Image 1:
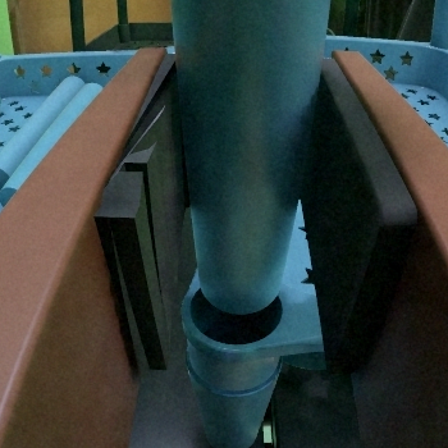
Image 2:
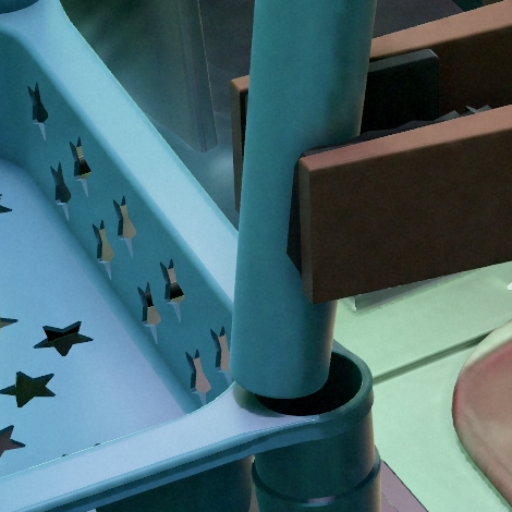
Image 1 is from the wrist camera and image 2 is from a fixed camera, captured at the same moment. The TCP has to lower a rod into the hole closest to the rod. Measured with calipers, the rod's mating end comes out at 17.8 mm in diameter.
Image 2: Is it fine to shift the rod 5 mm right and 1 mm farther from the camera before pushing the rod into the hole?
No. Tilt the rod's top 10 degrees left and 4 degrees closer to the camera, pivoting on its leading end. Then make that move, and push it straight in.
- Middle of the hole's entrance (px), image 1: (236, 307)
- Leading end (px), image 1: (240, 281)
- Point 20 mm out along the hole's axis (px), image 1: (238, 236)
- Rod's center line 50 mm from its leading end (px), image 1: (248, 73)
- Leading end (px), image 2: (278, 376)
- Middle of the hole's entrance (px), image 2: (307, 381)
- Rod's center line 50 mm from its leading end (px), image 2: (303, 125)
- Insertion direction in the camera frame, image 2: [0.07, 0.82, 0.56]
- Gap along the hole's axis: 3 mm
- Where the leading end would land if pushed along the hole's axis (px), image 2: (279, 388)
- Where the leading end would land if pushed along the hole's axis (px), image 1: (239, 290)
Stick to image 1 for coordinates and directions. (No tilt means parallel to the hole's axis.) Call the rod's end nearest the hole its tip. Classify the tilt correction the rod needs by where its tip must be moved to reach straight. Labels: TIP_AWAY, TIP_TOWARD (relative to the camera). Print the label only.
TIP_TOWARD
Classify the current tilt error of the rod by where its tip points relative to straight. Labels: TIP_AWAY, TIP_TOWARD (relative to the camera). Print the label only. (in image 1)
TIP_AWAY
